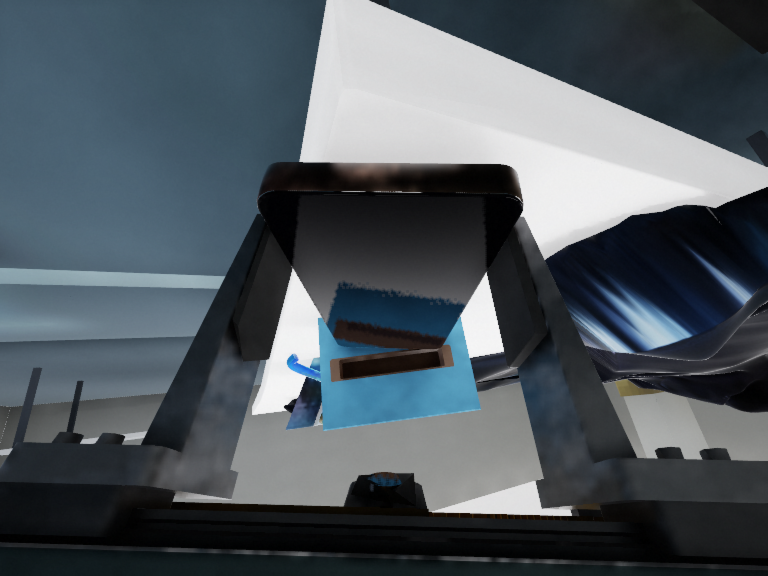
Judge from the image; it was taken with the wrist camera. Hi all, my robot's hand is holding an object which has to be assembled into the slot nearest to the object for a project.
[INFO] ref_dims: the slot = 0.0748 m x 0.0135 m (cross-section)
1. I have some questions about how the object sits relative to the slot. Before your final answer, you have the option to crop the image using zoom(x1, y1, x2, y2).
zoom(300, 170, 630, 500)
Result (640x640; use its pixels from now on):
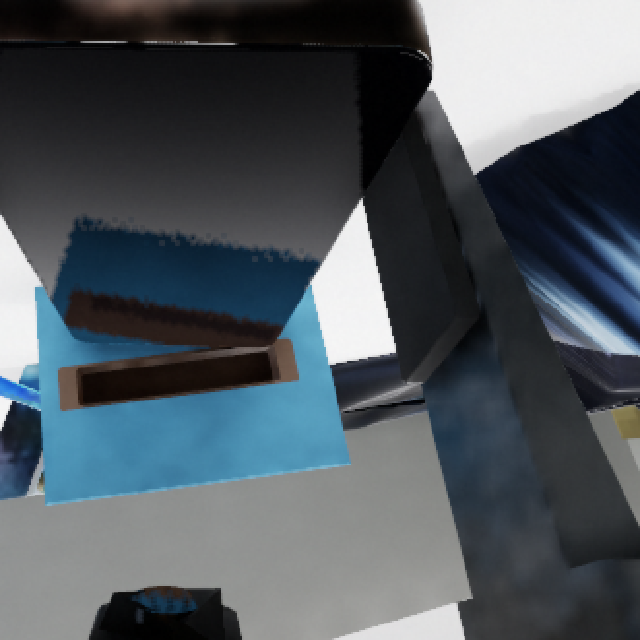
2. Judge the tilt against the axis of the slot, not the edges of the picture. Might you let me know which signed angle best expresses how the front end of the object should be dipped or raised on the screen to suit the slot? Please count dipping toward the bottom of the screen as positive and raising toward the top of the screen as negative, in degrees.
-4°
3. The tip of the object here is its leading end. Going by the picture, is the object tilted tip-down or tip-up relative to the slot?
tip-down
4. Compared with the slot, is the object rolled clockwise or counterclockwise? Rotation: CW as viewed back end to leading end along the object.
Clockwise
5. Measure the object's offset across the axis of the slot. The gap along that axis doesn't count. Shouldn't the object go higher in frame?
No
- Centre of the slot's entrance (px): [177, 373]
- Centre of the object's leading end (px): [173, 330]
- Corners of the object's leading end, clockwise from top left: [85, 313], [263, 317], [264, 348], [83, 343]
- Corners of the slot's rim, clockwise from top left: [75, 368], [274, 343], [281, 379], [78, 405]
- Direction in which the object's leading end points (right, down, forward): [0.02, 0.42, 0.91]
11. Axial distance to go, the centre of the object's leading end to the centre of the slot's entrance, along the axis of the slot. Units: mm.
Hard to tell when looking along the axis: about 0 to 14 mm. A look from the side would settle it.
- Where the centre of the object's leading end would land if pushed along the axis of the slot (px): [173, 333]
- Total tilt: 4°
